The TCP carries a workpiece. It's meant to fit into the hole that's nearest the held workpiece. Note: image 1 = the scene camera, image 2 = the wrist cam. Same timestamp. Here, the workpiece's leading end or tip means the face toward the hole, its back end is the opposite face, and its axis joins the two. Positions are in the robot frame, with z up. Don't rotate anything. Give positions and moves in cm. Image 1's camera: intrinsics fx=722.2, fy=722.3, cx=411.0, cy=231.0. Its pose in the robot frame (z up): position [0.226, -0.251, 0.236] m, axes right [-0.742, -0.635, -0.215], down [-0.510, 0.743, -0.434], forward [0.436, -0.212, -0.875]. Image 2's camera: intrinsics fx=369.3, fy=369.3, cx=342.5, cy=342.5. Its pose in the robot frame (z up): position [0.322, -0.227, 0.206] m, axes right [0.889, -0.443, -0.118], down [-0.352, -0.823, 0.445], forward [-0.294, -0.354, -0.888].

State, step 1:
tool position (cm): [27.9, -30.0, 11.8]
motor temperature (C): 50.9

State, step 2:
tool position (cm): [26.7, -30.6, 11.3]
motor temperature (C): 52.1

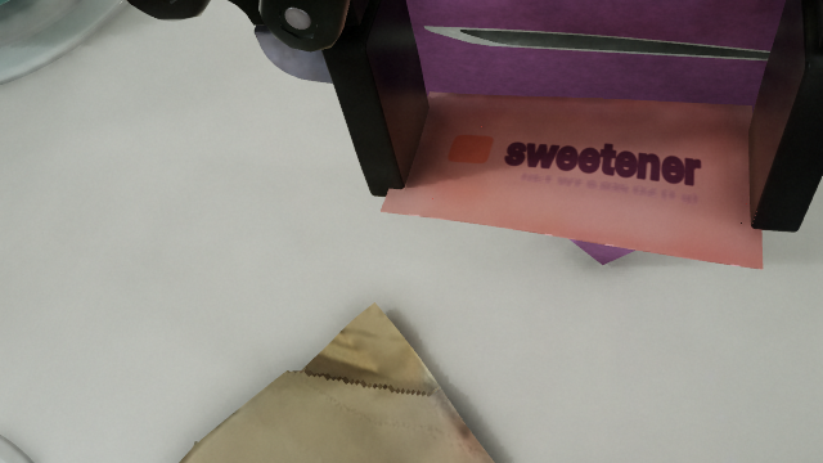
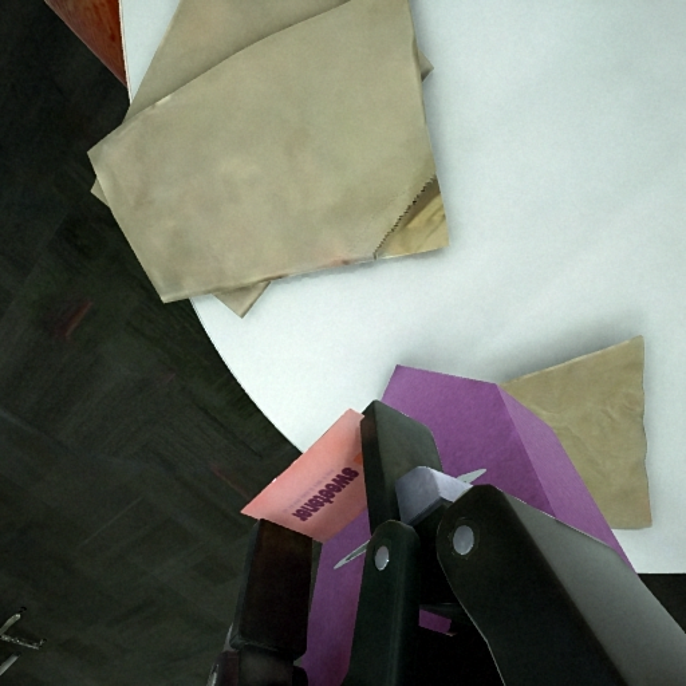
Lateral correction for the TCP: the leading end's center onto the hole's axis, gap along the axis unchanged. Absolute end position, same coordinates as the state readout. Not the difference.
[26.3, -30.8, 11.1]

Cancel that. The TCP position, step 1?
[27.9, -30.0, 11.8]

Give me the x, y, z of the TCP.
[26.7, -30.6, 11.3]
